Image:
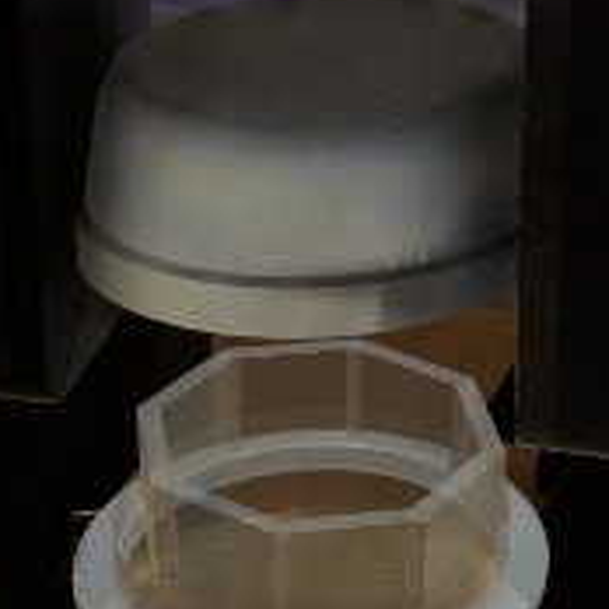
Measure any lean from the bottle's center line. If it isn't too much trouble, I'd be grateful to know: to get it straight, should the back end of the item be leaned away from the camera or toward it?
Toward
